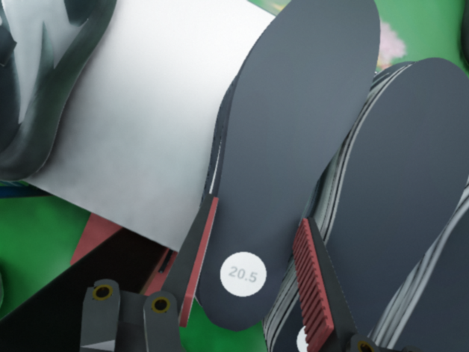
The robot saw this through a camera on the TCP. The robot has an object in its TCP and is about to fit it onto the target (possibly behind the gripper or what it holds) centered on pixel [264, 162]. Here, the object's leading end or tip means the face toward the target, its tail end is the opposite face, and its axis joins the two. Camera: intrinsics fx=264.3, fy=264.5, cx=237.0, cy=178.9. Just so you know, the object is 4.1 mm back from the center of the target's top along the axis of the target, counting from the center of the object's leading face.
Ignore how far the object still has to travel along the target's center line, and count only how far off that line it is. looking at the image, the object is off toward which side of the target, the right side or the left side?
the right side

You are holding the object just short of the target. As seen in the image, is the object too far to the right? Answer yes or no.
Yes

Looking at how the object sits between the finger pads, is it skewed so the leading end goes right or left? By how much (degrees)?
Unclear from this view: somewhere between 7° left and 26° right. I'd look again from closer, or from another side.

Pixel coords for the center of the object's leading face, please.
(270, 162)

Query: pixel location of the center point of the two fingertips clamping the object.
(256, 219)

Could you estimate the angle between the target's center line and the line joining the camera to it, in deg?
8

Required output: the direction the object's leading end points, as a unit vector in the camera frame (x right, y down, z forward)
[-0.01, -0.12, 0.99]

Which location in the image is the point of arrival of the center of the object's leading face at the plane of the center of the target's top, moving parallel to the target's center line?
(269, 162)
